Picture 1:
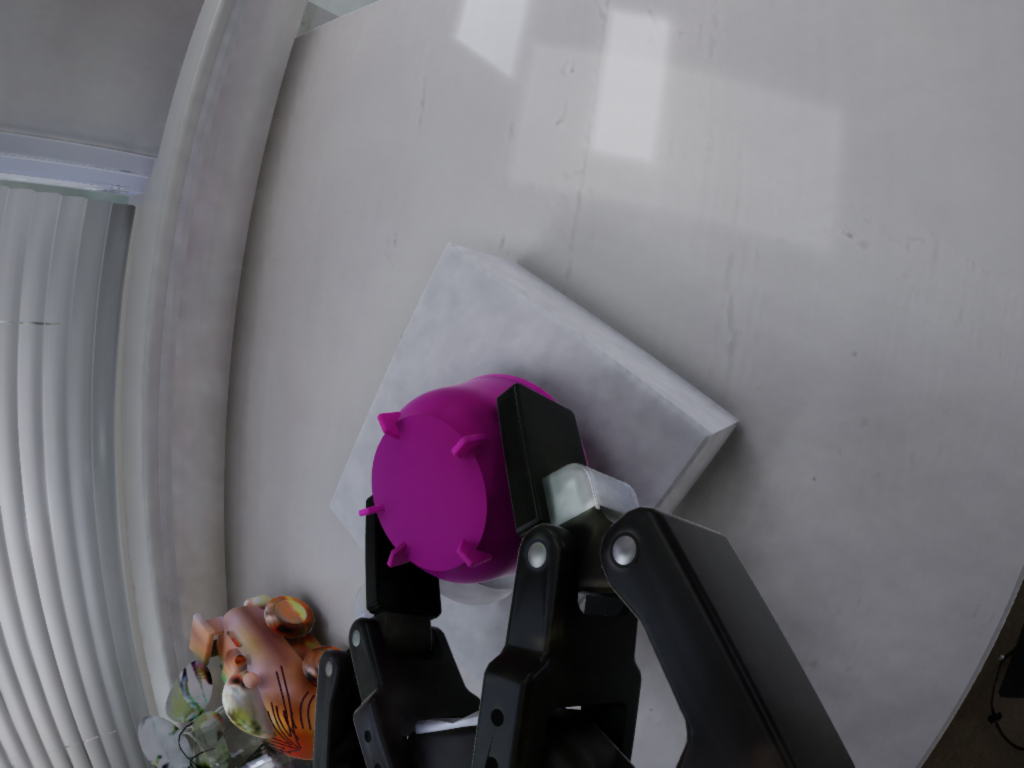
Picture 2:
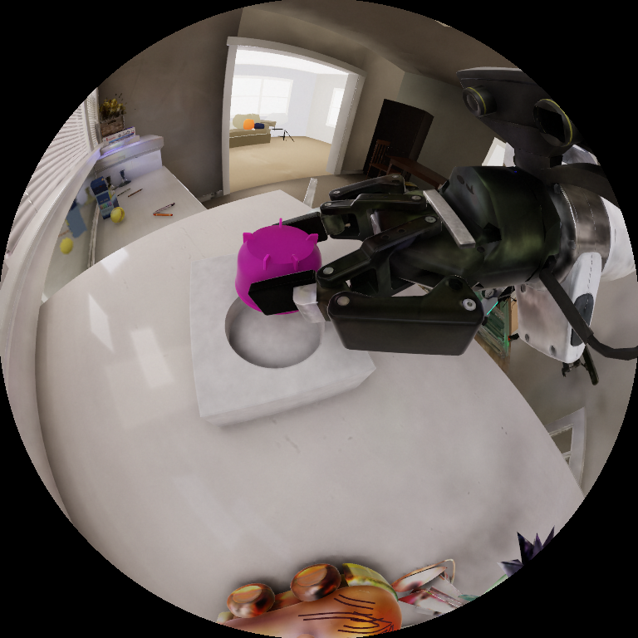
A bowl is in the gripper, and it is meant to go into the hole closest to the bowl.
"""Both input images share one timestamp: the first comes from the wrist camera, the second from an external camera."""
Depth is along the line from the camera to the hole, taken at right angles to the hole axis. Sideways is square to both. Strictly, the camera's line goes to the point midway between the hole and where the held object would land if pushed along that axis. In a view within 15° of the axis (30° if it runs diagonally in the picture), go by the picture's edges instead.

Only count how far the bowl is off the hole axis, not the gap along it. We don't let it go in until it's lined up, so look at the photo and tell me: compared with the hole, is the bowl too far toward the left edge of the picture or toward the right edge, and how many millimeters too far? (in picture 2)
Toward the right edge, 1 mm
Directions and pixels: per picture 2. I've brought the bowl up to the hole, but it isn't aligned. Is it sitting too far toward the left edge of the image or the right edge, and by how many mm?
The right edge, 1 mm
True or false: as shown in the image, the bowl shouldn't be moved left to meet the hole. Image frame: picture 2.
False
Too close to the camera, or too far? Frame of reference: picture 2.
Too far.
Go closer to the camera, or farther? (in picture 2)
Closer.
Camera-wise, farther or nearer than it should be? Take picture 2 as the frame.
Farther
